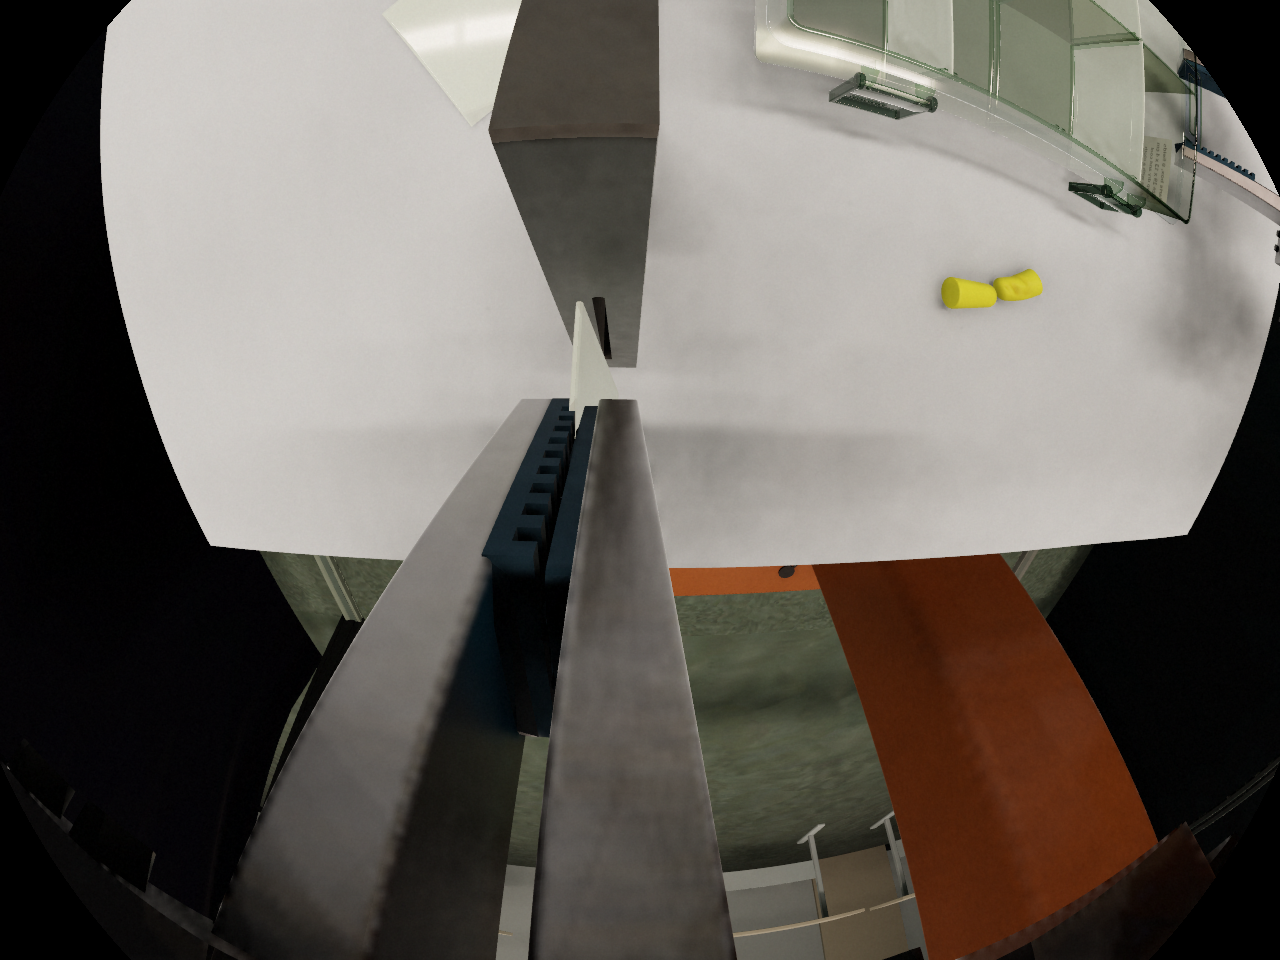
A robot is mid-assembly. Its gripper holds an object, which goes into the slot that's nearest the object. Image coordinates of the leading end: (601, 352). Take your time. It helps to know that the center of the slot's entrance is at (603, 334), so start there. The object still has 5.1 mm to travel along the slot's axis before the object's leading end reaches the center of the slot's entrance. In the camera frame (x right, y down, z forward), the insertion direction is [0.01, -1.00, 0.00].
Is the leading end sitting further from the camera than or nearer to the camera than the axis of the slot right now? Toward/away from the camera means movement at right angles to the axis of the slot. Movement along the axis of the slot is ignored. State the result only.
nearer
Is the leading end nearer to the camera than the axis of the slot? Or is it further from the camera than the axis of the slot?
nearer
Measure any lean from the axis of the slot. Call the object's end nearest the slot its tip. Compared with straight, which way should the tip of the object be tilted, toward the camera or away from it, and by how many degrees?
Toward the camera, 8.7°
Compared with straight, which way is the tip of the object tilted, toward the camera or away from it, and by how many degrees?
Away from the camera, 8.7°
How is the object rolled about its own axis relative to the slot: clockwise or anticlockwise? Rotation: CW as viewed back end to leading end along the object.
anticlockwise
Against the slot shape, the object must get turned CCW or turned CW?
CW
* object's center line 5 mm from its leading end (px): (600, 377)
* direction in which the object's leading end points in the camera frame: [0.01, -0.99, 0.15]
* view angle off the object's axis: 66.4°
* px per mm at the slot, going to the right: 5.0
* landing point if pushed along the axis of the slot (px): (602, 327)
